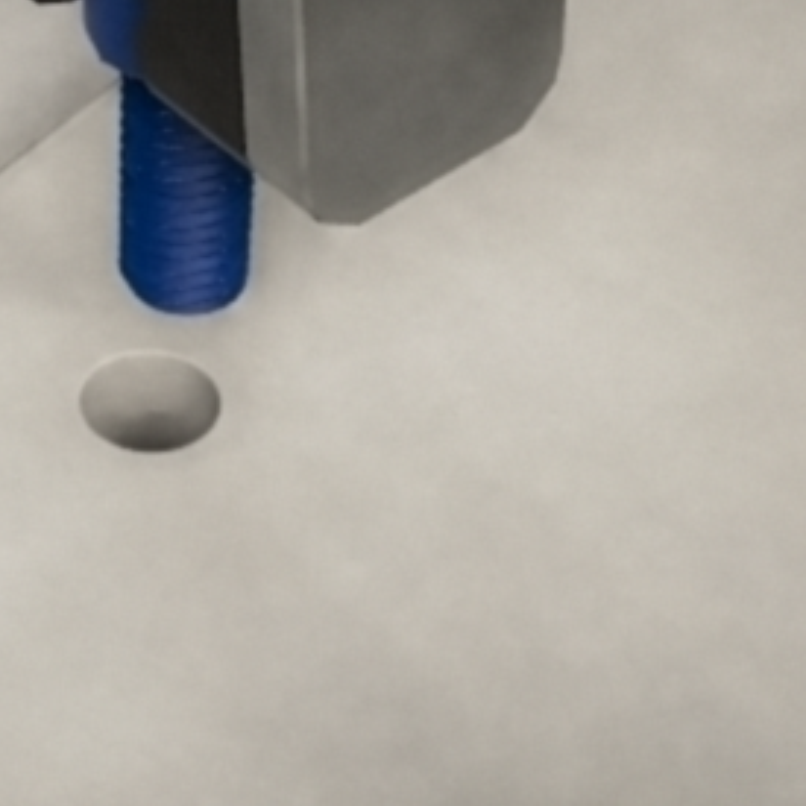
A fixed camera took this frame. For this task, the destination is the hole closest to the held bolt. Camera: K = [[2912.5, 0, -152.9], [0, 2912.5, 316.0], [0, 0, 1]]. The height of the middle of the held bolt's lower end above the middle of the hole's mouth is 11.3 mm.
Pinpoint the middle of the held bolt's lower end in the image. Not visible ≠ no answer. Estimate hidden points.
(183, 270)

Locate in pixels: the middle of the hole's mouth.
(149, 399)

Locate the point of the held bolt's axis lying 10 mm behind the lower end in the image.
(187, 152)

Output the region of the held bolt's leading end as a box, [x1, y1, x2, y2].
[119, 226, 247, 316]

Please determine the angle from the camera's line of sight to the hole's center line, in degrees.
44 deg

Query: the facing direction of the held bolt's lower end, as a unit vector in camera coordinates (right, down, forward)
[0.06, 0.70, 0.71]

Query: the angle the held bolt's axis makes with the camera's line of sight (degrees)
46 deg

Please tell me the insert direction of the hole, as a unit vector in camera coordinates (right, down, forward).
[0.05, 0.72, 0.69]

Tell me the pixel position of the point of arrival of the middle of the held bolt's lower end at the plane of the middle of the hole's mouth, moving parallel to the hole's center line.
(177, 397)

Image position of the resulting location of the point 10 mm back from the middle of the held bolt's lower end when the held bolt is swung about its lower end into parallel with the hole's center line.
(188, 150)

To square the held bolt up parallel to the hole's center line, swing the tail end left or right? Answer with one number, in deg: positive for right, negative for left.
0

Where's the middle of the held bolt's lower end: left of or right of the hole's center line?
Right

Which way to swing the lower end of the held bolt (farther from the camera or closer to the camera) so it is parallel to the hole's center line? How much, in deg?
Closer, 1 deg
